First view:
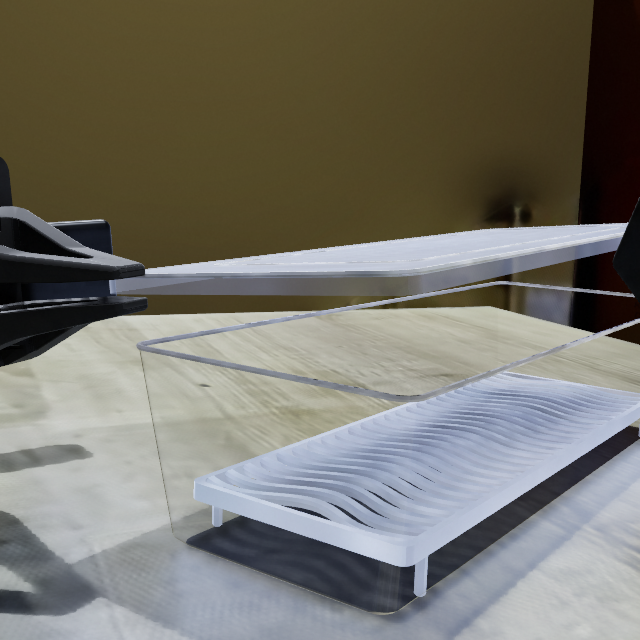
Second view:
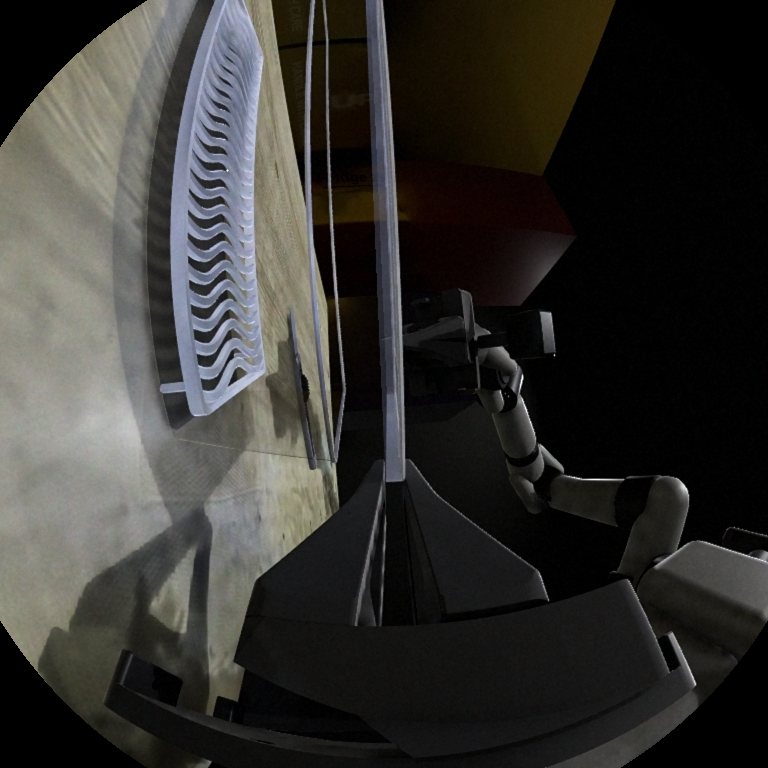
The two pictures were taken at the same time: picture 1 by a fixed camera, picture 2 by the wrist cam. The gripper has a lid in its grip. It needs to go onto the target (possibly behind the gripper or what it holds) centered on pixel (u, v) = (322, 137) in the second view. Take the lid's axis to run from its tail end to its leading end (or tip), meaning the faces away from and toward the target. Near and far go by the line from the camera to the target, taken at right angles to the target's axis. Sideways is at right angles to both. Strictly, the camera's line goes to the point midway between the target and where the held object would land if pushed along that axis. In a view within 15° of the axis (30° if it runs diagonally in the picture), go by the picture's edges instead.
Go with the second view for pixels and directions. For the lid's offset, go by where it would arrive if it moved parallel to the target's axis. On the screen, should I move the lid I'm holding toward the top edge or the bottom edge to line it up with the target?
bottom

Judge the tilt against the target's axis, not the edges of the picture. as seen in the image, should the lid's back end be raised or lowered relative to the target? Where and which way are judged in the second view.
it should be lowered.

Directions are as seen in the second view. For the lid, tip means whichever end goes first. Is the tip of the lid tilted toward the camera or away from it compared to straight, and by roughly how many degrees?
Away from the camera, 5.5°

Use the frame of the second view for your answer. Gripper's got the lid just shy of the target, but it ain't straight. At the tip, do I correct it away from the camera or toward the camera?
Toward

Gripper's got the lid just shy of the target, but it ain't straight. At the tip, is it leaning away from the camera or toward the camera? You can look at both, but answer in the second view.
Away

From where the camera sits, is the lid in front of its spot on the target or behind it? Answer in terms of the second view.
in front

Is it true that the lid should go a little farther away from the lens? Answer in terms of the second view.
Yes

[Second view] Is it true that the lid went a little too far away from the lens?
No
